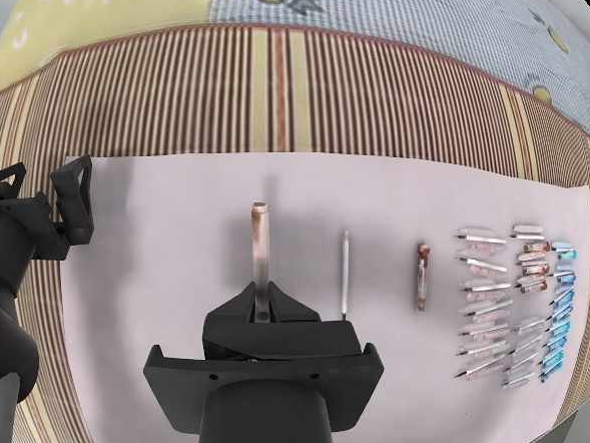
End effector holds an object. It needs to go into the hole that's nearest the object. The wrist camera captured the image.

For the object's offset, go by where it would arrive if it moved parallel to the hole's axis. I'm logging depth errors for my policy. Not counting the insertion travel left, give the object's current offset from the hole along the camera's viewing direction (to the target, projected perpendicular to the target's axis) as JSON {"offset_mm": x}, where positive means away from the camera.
{"offset_mm": 3}
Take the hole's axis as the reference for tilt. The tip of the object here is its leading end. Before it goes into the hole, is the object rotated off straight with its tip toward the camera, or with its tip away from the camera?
It's rotated with its tip away from the camera.
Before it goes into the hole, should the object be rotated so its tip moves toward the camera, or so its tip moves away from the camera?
It should be rotated so its tip moves toward the camera.
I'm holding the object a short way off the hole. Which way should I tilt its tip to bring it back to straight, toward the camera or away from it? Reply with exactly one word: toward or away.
toward
